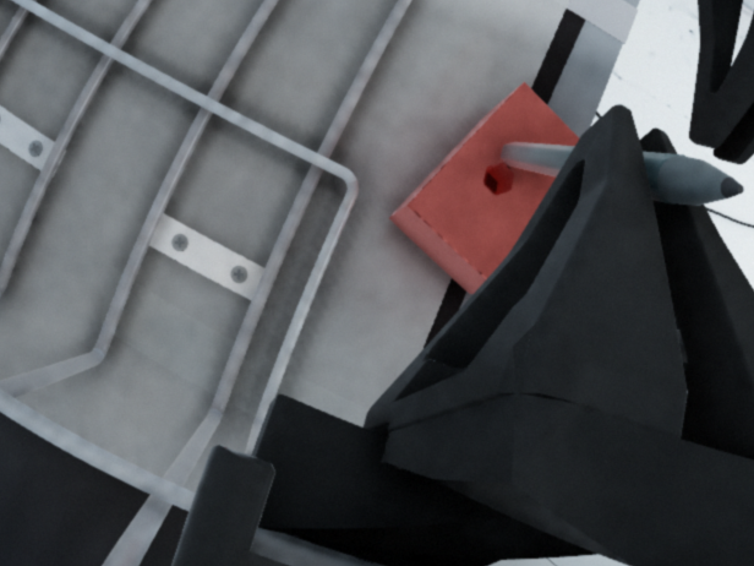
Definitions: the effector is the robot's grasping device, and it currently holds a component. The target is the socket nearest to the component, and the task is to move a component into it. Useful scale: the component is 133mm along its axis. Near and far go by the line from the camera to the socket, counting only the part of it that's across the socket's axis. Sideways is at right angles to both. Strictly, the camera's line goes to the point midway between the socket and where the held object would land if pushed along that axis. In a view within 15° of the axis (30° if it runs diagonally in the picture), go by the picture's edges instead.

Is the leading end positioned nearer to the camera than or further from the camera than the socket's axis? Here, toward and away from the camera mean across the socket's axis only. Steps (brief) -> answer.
Leading end at (511, 153), socket at (498, 178)
Gap along the axis ≈ 3.5 mm
Pushed straight in, it lands at (508, 156)
Its miss has a component of 19.3 px further from the camera
Scale that way ≈ 2.59 px/mm
Offset = 19.3 / 2.59 = 7.5 mm
Answer: further

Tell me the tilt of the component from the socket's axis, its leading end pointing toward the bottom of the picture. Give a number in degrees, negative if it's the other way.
-10

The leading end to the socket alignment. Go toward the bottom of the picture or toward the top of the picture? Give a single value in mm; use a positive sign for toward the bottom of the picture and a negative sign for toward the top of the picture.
5.4

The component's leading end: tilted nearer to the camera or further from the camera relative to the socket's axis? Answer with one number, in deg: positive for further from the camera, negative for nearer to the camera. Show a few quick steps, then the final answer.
Leading end at (511, 153)
50 mm back along its center line: (557, 160)
If it were straight, that would be at (576, 115)
The difference has a component of 34.6 px nearer to the camera
At about 3.15 px/mm, that's 34.6 / 3.15 = 11.0 mm
Its rear end leans asin(11.0 / 50) = 13° that way, so its leading end points further from the camera
Answer: 13

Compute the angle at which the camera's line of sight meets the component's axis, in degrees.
15 deg
